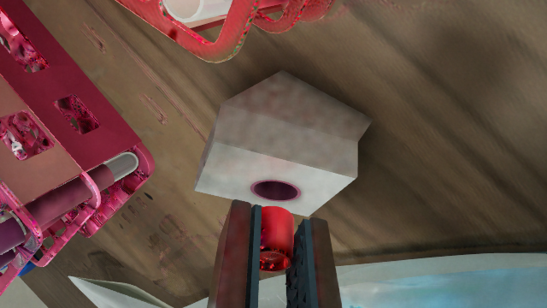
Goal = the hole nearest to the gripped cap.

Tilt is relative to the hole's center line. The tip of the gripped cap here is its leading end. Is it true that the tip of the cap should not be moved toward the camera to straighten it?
No

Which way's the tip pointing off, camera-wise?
Away from the camera.

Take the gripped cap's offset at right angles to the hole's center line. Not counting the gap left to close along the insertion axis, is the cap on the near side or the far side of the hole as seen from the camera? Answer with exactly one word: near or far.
near

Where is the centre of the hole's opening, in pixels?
(275, 191)

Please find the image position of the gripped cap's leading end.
(272, 218)

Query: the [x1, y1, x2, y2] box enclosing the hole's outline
[253, 181, 297, 200]

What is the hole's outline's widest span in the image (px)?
44 px

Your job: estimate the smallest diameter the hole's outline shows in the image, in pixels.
18 px

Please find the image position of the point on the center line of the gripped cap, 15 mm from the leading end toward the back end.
(270, 258)

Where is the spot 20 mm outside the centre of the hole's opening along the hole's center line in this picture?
(269, 244)

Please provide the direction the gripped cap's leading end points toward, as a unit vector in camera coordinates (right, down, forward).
[0.05, -0.71, 0.70]

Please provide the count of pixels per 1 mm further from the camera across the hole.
1.1

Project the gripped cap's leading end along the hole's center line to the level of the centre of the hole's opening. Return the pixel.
(276, 182)
